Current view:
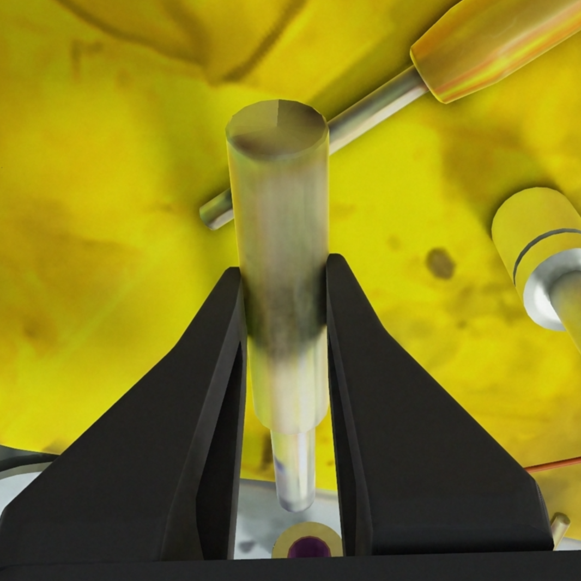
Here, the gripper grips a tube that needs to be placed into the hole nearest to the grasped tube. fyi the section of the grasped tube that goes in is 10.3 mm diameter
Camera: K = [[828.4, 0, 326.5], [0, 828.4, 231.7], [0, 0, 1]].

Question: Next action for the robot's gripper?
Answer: Move the tube 3.2 mm to the right and 6.0 mm nearer to the camera. Then guide it straight in.
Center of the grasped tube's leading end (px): (296, 496)
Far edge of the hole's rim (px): (308, 537)
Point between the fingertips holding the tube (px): (285, 283)
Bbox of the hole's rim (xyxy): [289, 537, 329, 576]
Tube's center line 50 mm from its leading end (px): (290, 377)
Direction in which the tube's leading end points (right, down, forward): [0.00, 0.74, 0.67]
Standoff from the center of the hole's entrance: 22.3 mm
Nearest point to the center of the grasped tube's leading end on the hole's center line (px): (308, 517)
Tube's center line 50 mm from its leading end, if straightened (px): (292, 381)
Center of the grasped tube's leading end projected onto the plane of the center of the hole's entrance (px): (297, 536)
